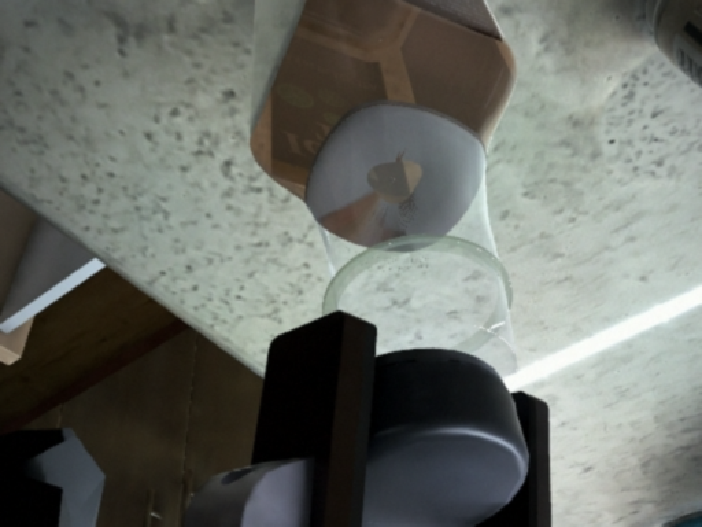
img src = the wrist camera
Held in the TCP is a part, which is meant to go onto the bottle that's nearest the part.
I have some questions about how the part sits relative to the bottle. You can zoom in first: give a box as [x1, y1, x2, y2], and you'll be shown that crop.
[240, 137, 630, 527]
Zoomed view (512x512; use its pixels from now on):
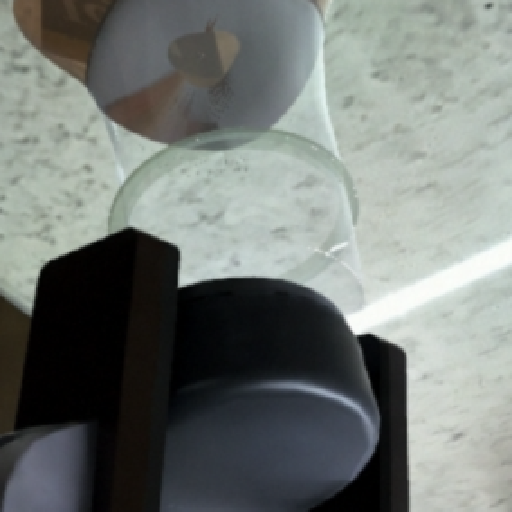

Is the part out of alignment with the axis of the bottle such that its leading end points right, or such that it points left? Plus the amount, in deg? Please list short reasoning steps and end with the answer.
Leading end at (214, 367)
10 mm back along its center line: (230, 428)
If it were straight, that would be at (224, 429)
The difference has a component of 5.7 px right
At about 7.47 px/mm, that's 5.7 / 7.47 = 0.8 mm
Its tail end leans asin(0.8 / 10) = 5° that way, so its leading end points left
So: left, 5°

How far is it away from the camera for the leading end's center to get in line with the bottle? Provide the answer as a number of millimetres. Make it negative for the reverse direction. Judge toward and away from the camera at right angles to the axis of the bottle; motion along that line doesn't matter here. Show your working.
Leading end at (214, 367), bottle at (258, 320)
Gap along the axis ≈ 3.9 mm
Pushed straight on, it lands at (210, 344)
Its miss has a component of 15.8 px farther from the camera
Scale that way ≈ 4.22 px/mm
Offset = 15.8 / 4.22 = 3.7 mm
So: -3.7

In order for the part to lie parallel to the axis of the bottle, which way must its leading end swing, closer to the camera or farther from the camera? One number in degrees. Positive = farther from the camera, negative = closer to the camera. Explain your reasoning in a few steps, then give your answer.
If it were straight, the part would be seen about 55° from end-on
It's seen about 56° from end-on
Its tail end leans 56 - 55 = 1° farther from the camera, so its leading end points closer to the camera
So: 1
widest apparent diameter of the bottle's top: 220 px
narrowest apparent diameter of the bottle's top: 133 px
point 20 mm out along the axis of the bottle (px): (284, 447)
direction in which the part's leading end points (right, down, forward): [-0.16, -0.67, 0.72]
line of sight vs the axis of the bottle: 53°
